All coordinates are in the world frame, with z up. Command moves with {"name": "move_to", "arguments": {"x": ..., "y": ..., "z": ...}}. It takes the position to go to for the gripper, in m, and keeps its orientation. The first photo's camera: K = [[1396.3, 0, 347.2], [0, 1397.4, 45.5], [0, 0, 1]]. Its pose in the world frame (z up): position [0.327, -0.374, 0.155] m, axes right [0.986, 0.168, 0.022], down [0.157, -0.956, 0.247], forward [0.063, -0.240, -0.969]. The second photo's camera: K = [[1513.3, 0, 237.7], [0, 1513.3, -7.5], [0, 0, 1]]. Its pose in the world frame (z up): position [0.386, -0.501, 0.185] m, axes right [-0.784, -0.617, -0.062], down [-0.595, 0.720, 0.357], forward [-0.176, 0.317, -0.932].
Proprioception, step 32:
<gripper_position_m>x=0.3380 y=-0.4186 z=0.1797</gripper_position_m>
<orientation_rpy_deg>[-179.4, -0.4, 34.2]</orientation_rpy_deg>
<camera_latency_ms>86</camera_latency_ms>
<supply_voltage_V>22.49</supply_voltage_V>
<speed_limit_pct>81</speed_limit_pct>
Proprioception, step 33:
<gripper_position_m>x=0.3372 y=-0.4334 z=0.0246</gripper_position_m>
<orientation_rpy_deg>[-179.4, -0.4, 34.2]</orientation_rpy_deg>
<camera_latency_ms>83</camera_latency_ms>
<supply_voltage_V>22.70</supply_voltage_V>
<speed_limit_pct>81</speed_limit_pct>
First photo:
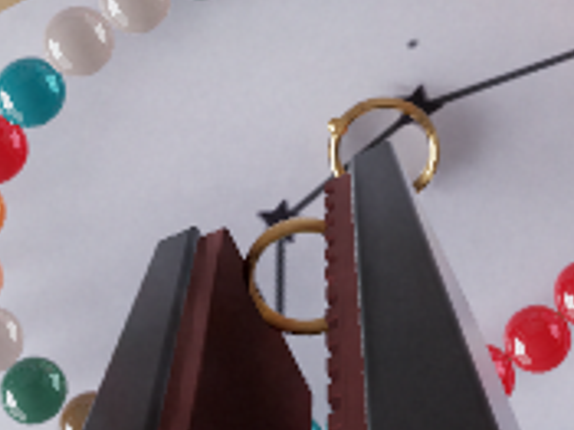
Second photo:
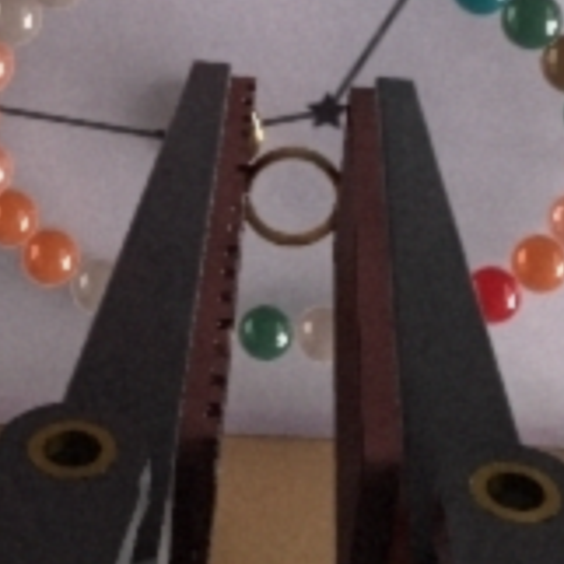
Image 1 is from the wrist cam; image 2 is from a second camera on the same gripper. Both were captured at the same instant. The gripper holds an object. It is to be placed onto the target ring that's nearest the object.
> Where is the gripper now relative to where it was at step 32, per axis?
x=-0.0008 y=-0.0148 z=-0.1551
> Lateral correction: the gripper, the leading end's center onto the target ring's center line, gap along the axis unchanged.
{"name": "move_to", "arguments": {"x": 0.3442, "y": -0.4258, "z": 0.0246}}
